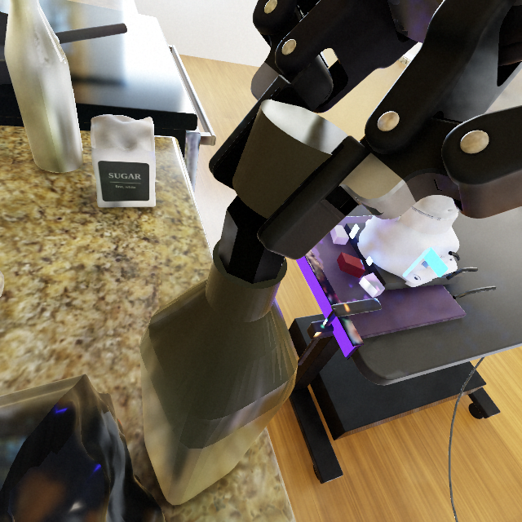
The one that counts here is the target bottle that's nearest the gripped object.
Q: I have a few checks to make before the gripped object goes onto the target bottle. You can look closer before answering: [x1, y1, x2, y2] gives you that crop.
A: [170, 70, 350, 250]
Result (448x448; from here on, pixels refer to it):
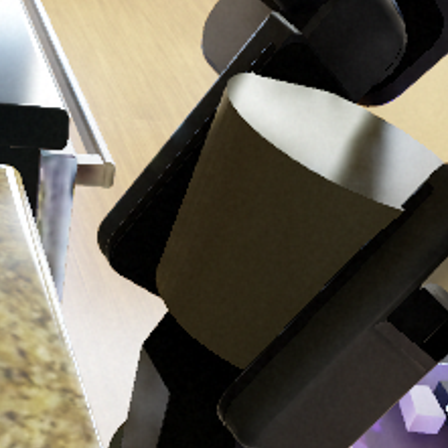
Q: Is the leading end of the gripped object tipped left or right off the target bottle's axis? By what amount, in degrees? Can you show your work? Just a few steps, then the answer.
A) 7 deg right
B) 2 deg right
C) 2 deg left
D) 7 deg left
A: Leading end at [265, 315]
20 mm back along its center line: [330, 183]
If it were straight, that would be at [309, 180]
The difference has a component of 21.5 px right
At about 8.23 px/mm, that's 21.5 / 8.23 = 2.6 mm
Its tail end leans asin(2.6 / 20) = 7° that way, so its leading end points left
So: D
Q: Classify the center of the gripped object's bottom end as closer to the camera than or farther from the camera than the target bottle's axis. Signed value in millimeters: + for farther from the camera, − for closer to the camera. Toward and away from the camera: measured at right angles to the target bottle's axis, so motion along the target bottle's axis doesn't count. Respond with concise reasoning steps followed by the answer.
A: Leading end at [265, 315], target bottle at [235, 359]
Gap along the axis ≈ 6.6 mm
Pushed straight on, it lands at [252, 352]
Its miss has a component of 11.8 px farther from the camera
Scale that way ≈ 4.22 px/mm
Offset = 11.8 / 4.22 = 2.8 mm
So: 2.8
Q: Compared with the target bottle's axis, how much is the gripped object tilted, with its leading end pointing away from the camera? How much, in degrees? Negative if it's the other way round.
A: -5
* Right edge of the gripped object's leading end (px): [368, 363]
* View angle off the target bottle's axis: 53 deg
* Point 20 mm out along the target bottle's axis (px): [274, 234]
